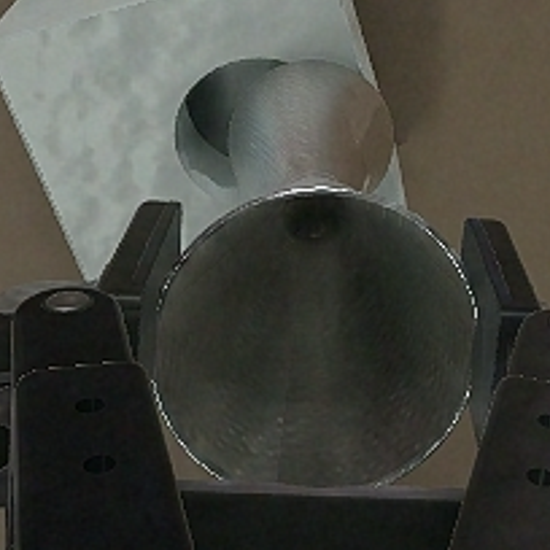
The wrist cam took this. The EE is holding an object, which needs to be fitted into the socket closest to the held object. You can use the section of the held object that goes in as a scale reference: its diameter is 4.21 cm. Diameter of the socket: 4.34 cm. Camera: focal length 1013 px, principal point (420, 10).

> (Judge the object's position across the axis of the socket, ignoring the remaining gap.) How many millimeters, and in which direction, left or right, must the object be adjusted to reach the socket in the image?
13.3 mm, left

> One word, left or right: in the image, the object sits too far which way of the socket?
right

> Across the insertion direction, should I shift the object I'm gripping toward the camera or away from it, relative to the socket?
I should shift it away from the camera.

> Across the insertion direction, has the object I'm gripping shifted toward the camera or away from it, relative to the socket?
It has shifted toward the camera.

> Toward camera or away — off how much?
1.5 mm toward the camera.

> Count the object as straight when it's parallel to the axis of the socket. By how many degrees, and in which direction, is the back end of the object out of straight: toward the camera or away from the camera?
11.5°, toward the camera

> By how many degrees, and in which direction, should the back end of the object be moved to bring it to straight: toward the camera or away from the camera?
11.5°, away from the camera
